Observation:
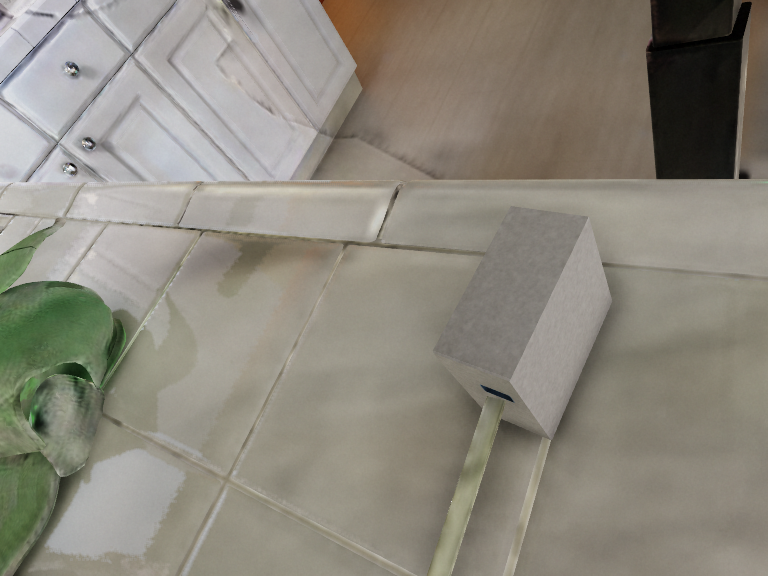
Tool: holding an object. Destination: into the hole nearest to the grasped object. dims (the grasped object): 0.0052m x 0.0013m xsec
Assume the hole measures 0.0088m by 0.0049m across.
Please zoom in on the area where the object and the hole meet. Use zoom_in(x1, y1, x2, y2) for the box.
zoom_in(410, 360, 560, 510)
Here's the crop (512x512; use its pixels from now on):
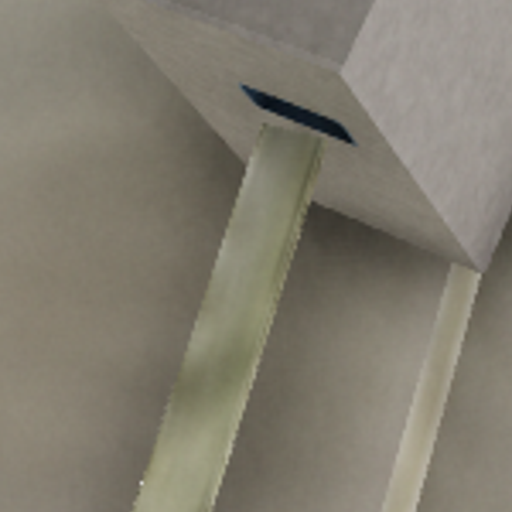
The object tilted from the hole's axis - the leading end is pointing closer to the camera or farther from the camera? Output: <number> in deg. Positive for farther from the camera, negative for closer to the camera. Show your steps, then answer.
If it were straight, the object would be seen about 78° from end-on
It's seen about 72° from end-on
Its back end leans 78 - 72 = 6° closer to the camera, so its leading end points farther from the camera
Final answer: 6
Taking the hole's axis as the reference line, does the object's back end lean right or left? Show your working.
Leading end at [295, 133]
20 mm back along its center line: [213, 384]
If it were straight, that would be at [179, 372]
The difference has a component of 35.1 px right
At about 14.24 px/mm, that's 35.1 / 14.24 = 2.5 mm
Its back end leans asin(2.5 / 20) = 7° that way, so its leading end points left
Final answer: Right
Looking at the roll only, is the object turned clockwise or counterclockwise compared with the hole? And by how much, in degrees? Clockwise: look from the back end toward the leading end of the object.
Clockwise, 4°
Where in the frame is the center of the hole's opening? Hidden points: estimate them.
[297, 114]
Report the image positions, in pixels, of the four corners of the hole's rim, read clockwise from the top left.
[238, 82], [338, 122], [356, 146], [258, 106]
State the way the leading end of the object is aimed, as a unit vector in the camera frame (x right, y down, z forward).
[0.39, -0.82, 0.41]
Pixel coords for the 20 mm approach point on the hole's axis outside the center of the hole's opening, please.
[182, 351]
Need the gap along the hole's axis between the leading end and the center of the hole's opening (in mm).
1.4 mm
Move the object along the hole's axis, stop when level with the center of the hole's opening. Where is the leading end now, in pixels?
[303, 117]
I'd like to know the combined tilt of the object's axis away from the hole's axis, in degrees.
9°
